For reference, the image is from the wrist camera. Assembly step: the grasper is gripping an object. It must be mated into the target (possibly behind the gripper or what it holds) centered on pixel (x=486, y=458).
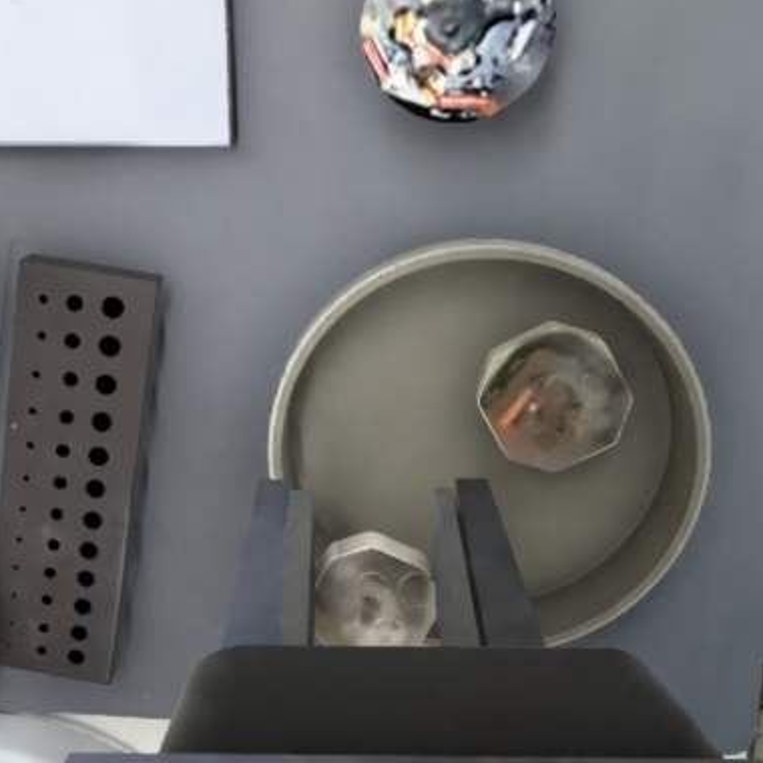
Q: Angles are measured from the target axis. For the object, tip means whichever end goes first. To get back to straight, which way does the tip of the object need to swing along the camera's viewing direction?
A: Away from the camera
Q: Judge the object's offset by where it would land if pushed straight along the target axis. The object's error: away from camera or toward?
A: Away from the camera.
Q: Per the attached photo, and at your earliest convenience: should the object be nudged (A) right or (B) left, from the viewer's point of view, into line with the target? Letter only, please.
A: A
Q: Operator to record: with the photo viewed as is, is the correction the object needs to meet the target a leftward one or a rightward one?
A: Rightward
